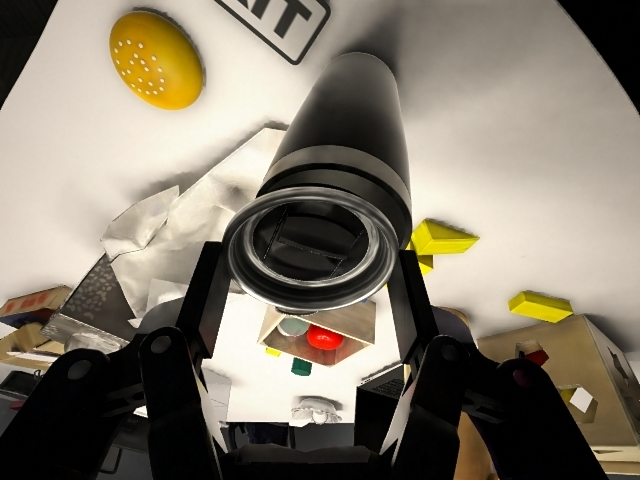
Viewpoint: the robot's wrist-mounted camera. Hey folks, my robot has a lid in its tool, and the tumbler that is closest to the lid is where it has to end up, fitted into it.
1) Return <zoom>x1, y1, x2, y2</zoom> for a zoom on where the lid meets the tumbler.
<zoom>120, 110, 460, 450</zoom>
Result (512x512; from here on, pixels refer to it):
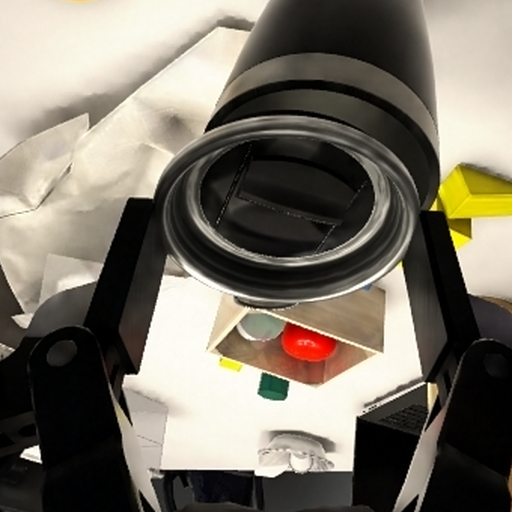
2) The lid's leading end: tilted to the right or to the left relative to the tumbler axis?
Left
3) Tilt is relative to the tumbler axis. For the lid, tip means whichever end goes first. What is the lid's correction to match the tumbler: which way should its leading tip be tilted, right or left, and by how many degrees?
Right, 9 degrees
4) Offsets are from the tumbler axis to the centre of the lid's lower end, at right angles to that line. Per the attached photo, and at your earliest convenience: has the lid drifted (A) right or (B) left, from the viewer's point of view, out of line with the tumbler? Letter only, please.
B
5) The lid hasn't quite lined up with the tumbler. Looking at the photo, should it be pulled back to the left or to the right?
It should be pulled back to the right.
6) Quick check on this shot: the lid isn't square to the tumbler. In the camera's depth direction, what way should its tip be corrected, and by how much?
Toward the camera, 5°
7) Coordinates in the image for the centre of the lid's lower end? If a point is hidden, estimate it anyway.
(287, 200)
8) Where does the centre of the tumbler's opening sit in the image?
(316, 181)
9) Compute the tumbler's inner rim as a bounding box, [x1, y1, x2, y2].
[209, 89, 430, 245]
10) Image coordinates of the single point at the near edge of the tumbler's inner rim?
(337, 92)
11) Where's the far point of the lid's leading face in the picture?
(276, 267)
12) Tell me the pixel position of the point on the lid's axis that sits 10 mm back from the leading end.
(286, 227)
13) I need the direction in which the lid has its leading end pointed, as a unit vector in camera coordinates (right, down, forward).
[0.00, -0.71, 0.71]
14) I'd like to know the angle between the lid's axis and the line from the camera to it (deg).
46 deg
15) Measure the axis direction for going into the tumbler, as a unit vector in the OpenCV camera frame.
[0.16, -0.74, 0.65]
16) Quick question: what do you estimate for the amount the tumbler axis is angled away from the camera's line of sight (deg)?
47 deg
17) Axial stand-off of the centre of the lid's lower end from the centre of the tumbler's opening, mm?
9 mm
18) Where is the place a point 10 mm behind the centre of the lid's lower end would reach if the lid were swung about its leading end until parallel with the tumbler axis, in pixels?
(281, 228)
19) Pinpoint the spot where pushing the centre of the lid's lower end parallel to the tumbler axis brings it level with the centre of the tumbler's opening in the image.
(293, 177)
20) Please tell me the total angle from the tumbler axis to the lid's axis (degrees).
10 deg
